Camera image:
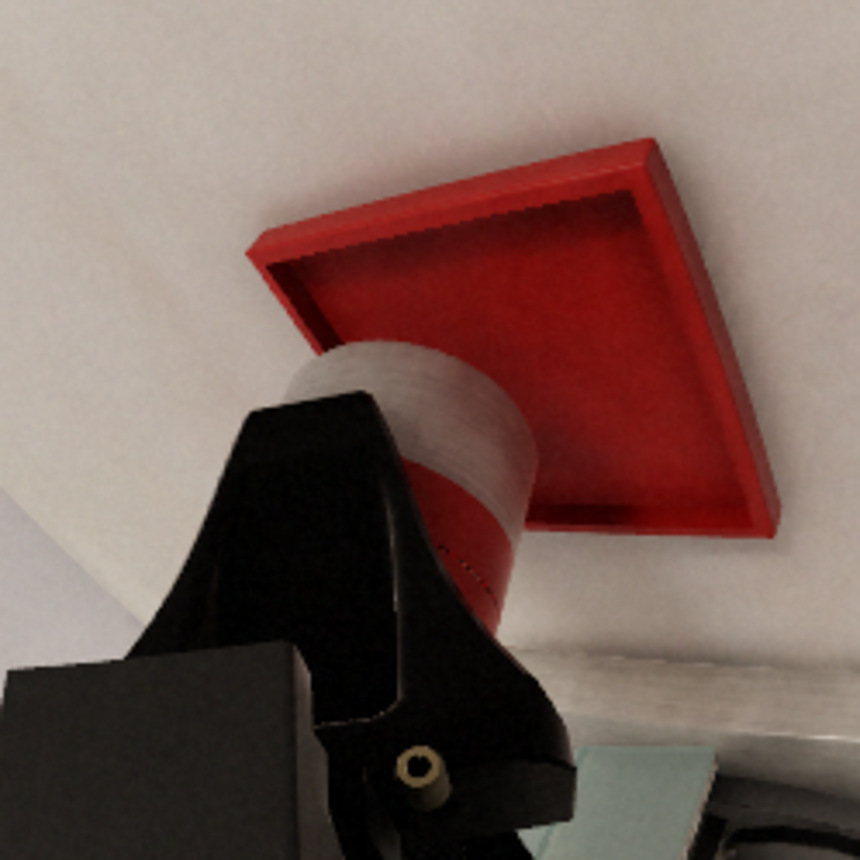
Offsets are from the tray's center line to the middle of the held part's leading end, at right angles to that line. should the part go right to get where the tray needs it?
yes
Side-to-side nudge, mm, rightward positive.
14.5 mm
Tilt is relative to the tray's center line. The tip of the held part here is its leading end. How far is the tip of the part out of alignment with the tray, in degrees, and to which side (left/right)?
8.8 degrees, left
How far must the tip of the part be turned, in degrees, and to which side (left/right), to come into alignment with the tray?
8.8 degrees, right
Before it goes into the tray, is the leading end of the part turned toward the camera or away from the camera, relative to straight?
away
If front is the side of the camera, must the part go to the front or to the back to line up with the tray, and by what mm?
To the front, 8.0 mm.
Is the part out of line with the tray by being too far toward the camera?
No
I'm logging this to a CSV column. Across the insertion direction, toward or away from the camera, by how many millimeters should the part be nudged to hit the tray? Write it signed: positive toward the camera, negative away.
8.0
